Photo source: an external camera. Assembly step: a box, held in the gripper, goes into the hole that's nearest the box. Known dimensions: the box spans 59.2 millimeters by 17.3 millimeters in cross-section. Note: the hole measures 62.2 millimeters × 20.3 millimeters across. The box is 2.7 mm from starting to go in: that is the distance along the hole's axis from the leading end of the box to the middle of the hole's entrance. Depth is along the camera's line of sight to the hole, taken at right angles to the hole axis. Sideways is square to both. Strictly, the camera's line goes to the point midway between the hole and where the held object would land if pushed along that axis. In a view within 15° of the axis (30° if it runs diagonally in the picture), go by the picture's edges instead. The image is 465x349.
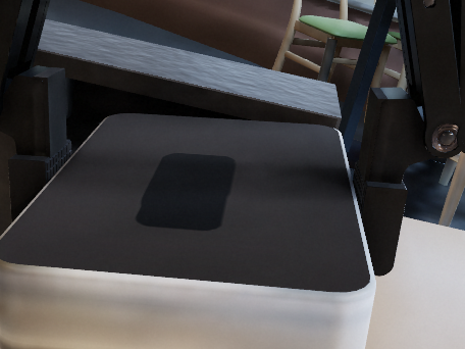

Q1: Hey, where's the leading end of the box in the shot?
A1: [221, 150]

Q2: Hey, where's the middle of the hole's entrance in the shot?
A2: [149, 135]

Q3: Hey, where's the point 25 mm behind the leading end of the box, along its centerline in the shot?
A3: [211, 183]

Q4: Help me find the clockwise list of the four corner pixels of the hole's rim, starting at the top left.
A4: [41, 71], [272, 124], [254, 197], [34, 145]

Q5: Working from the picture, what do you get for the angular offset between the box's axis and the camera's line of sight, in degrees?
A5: 18

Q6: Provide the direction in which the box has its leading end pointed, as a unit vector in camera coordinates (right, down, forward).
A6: [0.14, -0.46, 0.87]

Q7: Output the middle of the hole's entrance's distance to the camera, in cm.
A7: 18.8 cm

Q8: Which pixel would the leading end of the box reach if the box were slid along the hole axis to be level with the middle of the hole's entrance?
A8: [222, 147]

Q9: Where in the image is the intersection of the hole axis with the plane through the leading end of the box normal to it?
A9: [147, 138]

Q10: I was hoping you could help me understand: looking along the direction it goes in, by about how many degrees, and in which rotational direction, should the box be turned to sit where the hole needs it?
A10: 9° clockwise

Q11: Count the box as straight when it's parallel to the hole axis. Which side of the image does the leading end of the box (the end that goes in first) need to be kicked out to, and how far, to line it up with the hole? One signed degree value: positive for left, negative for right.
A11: -2°

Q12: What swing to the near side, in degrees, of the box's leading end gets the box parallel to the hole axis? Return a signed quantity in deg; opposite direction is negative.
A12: 0

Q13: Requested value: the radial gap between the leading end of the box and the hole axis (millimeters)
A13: 19.7
